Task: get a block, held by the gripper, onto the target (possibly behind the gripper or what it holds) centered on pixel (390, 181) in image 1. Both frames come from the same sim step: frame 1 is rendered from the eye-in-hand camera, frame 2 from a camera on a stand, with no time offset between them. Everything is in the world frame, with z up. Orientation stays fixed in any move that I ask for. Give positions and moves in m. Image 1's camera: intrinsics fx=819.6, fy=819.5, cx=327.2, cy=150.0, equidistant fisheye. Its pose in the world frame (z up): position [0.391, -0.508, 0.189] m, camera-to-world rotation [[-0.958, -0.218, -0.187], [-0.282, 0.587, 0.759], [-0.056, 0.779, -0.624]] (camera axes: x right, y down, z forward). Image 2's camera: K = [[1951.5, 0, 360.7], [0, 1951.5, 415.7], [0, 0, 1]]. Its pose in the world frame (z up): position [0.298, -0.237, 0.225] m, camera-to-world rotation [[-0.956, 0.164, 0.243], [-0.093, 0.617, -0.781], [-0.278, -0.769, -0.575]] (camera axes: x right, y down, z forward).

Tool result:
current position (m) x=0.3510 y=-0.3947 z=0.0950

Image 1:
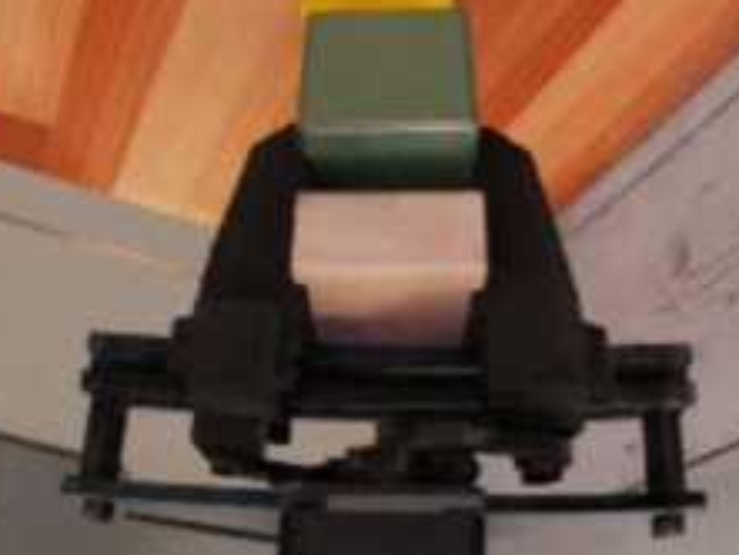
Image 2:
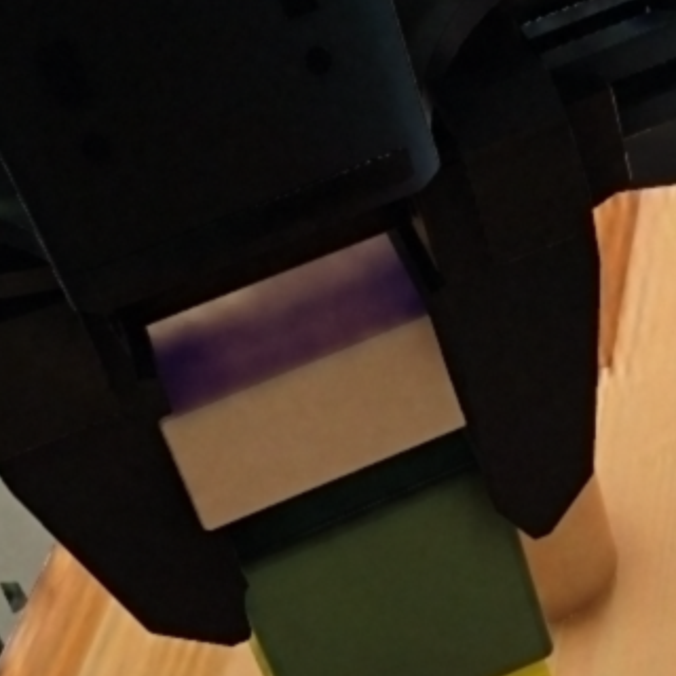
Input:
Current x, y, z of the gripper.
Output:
x=0.3510 y=-0.3947 z=0.0950
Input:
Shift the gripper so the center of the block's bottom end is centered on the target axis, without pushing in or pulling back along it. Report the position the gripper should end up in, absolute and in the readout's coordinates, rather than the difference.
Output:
x=0.3529 y=-0.3990 z=0.0950
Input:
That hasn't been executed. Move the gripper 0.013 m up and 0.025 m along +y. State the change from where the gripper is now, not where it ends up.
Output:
x=0.0000 y=0.0250 z=0.0130
